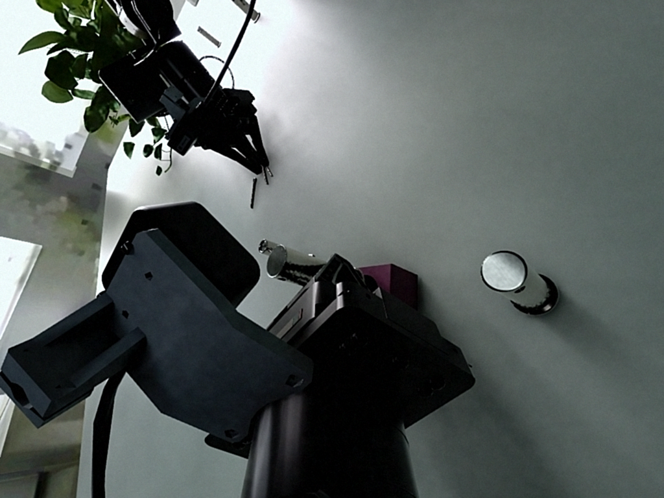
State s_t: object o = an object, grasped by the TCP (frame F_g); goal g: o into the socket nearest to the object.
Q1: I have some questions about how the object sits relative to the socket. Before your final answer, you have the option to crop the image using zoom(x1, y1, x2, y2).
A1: zoom(270, 180, 450, 360)
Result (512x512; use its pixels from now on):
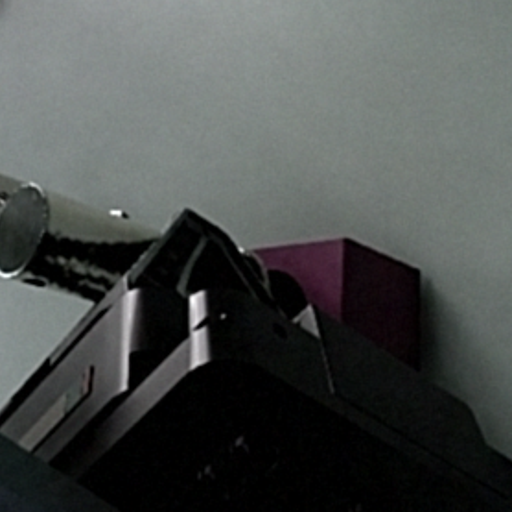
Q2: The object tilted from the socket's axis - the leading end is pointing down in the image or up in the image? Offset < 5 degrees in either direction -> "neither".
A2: neither
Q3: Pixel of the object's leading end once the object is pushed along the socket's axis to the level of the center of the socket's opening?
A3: (266, 309)
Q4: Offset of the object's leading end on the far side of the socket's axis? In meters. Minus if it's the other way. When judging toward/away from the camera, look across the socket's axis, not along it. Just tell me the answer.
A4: +0.0004
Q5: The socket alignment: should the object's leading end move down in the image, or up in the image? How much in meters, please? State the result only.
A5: 0.0027 m down
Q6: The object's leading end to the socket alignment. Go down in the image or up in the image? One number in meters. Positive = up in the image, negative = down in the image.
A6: -0.0027
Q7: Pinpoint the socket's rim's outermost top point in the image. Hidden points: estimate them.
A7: (279, 270)
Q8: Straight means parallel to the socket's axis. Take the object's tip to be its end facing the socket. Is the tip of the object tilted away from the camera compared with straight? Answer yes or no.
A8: no
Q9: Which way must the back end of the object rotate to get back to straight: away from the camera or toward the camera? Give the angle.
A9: Toward the camera, 5°
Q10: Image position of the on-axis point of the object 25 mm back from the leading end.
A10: (159, 275)
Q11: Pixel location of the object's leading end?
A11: (232, 299)
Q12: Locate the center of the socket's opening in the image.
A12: (265, 319)
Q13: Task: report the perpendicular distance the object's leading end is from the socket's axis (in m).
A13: 0.0027
